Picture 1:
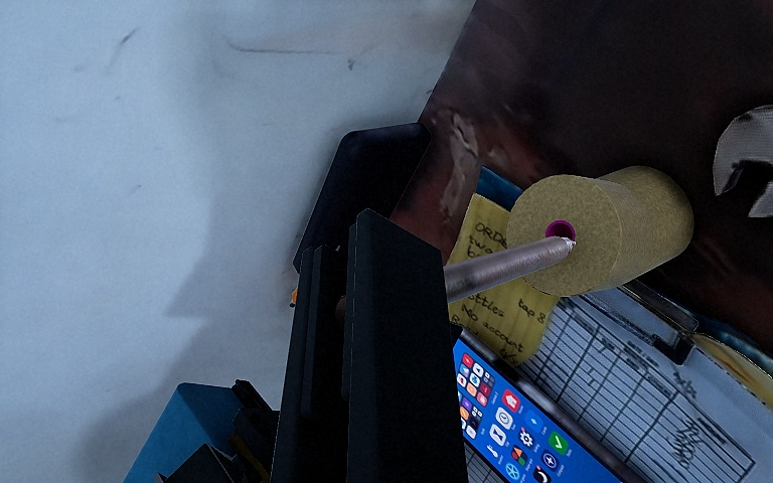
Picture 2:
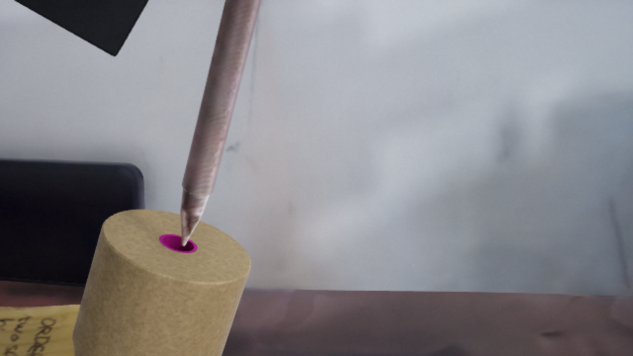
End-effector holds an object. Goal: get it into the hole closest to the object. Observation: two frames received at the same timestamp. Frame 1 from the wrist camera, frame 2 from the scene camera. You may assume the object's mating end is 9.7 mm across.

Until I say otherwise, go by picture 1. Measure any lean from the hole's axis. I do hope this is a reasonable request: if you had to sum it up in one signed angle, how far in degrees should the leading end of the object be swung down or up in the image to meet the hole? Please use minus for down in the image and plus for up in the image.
-5.5°
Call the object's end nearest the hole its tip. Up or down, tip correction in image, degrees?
Down 5.5°
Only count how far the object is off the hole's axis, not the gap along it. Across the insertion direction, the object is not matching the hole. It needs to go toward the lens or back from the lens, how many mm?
Back from the lens, 7.4 mm.
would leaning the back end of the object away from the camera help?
yes
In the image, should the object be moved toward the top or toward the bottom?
Top
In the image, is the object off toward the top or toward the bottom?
Bottom
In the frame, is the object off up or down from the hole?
down
